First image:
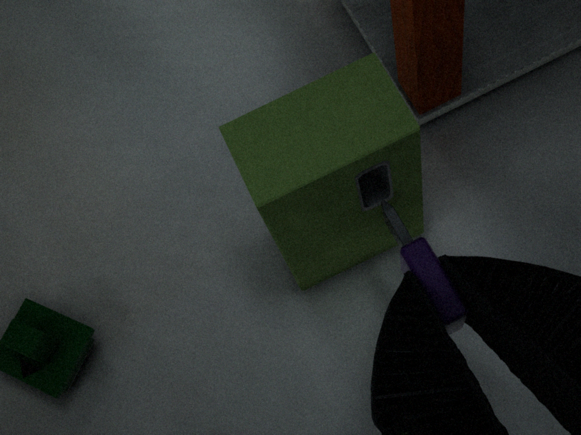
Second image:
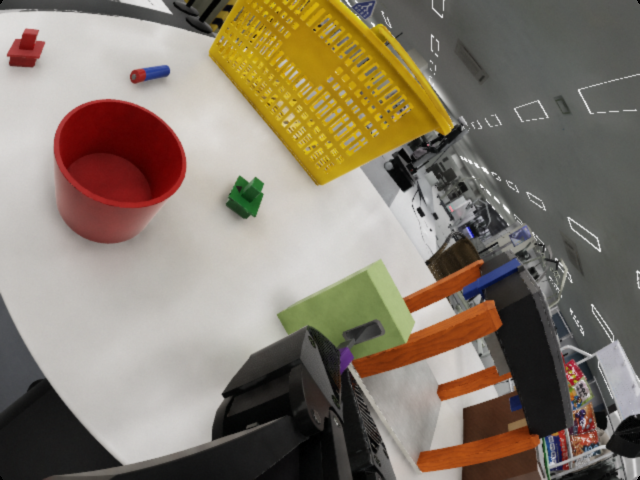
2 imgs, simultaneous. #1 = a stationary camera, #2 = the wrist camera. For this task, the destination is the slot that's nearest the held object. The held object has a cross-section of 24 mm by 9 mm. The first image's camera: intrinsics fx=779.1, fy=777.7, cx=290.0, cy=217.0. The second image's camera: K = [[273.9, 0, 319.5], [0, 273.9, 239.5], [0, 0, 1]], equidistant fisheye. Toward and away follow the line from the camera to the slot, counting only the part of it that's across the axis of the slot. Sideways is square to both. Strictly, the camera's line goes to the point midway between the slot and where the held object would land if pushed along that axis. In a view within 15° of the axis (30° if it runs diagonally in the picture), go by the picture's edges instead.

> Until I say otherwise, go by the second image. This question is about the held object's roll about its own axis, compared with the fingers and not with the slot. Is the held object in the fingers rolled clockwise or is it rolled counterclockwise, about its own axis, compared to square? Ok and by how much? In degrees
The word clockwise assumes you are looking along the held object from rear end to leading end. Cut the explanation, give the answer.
counterclockwise, 1°
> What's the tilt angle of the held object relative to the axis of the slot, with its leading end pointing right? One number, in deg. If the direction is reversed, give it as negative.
0
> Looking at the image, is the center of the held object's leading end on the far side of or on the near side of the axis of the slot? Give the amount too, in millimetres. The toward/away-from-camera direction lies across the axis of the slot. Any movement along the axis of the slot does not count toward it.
far side, 8.9 mm
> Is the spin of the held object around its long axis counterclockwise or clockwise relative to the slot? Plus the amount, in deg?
counterclockwise, 1°
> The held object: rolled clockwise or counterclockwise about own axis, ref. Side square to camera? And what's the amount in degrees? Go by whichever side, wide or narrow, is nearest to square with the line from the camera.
clockwise, 25°
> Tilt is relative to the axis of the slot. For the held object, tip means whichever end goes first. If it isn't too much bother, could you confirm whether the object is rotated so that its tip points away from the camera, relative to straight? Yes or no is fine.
No
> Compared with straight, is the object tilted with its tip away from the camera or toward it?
It's tilted with its tip toward the camera.
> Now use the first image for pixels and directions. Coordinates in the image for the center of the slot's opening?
[375, 187]
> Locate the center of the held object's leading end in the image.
[382, 204]
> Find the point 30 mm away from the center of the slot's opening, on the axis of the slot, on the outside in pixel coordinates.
[420, 268]
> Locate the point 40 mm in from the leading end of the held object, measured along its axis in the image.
[447, 312]
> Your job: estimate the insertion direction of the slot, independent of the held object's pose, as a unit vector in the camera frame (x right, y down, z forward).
[-0.40, -0.82, 0.41]
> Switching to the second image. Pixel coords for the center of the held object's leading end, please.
[350, 340]
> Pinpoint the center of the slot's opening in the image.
[363, 333]
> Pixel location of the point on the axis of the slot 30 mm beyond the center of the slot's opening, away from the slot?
[343, 357]
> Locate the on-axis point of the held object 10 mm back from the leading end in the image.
[343, 348]
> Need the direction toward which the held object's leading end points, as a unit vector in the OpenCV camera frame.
[0.52, -0.24, 0.82]
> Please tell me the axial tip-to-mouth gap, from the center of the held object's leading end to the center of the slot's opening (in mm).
2.3 mm
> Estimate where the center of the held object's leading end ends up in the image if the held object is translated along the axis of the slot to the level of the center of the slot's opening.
[351, 338]
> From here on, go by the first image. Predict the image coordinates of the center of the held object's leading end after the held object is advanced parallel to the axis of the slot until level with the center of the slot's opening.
[379, 198]
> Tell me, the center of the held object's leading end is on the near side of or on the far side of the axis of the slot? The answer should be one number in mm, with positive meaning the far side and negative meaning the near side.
9.6
